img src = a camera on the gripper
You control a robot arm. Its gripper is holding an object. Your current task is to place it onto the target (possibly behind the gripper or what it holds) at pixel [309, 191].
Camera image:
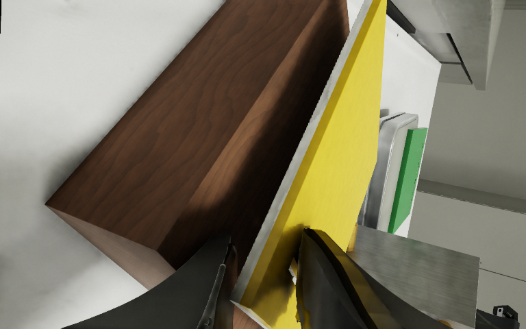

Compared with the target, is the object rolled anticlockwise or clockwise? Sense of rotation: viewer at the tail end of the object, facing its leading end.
Anticlockwise

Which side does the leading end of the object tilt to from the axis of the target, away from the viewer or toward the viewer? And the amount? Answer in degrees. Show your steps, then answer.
If it were straight, the object would be seen about 73° from end-on
It's seen about 78° from end-on
Its tail end leans 78 - 73 = 5° away from the viewer, so its leading end points toward the viewer
Answer: 5° toward

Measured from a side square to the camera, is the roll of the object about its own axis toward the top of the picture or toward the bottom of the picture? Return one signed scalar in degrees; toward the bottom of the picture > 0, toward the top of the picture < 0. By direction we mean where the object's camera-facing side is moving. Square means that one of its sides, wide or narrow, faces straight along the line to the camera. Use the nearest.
-24

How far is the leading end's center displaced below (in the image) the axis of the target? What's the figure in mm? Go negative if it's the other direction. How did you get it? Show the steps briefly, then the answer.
Leading end at (328, 197), target at (309, 191)
Gap along the axis ≈ 8.9 mm
Pushed straight on, it lands at (309, 192)
Its miss has a component of 0.7 px toward the bottom of the picture
Scale that way ≈ 2.27 px/mm
Offset = 0.7 / 2.27 = 0.3 mm
Answer: +0.3

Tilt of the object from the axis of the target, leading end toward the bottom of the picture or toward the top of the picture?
Up

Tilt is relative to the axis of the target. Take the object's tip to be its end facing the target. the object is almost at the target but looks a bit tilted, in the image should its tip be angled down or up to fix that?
its tip should be angled down.
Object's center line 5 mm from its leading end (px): (340, 200)
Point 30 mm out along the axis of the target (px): (377, 208)
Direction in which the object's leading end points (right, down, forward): [-0.89, -0.24, 0.38]
